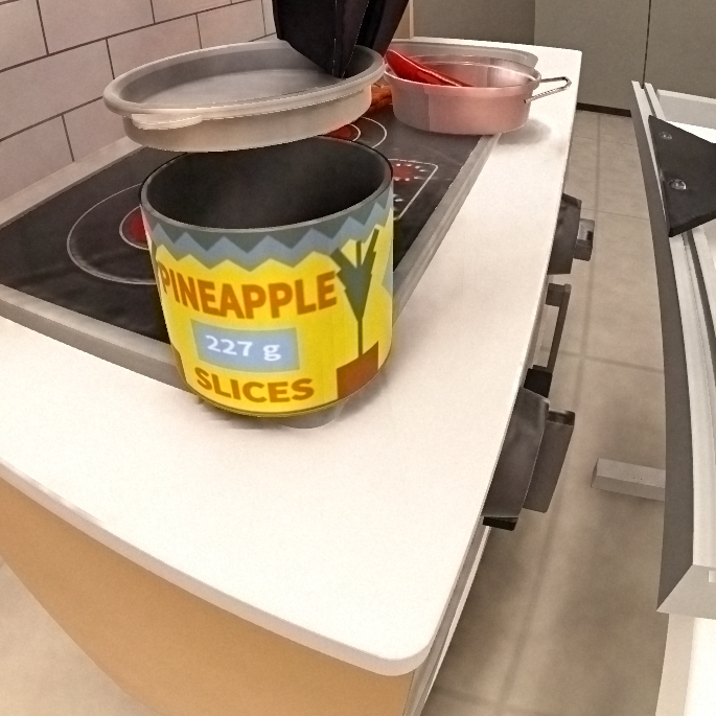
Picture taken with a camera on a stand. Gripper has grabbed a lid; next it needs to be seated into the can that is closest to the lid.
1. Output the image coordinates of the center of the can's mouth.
[264, 173]
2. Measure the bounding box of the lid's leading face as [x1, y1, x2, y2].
[124, 76, 371, 152]
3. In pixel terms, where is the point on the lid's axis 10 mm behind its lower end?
[242, 66]
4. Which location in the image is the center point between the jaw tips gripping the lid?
[324, 55]
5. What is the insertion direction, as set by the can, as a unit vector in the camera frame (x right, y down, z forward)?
[0.06, 0.87, 0.48]
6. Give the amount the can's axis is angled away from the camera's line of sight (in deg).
68.6°
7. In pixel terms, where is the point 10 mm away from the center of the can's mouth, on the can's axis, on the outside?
[261, 135]
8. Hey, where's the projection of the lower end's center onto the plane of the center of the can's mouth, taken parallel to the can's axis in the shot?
[254, 176]
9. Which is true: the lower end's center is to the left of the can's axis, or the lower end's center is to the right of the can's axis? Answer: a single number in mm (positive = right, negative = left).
-2.7
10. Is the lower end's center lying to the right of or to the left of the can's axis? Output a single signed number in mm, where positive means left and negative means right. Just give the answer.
2.7
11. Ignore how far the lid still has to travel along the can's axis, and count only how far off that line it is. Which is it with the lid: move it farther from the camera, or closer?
Move it farther from the camera, 1.1 mm.
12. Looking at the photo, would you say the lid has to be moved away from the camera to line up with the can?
Yes
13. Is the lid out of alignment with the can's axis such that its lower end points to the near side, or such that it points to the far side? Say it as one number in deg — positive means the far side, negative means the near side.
1.1
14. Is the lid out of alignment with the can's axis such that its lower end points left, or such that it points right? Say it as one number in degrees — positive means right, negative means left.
0.9
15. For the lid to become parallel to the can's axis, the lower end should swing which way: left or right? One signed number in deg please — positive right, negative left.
-0.9
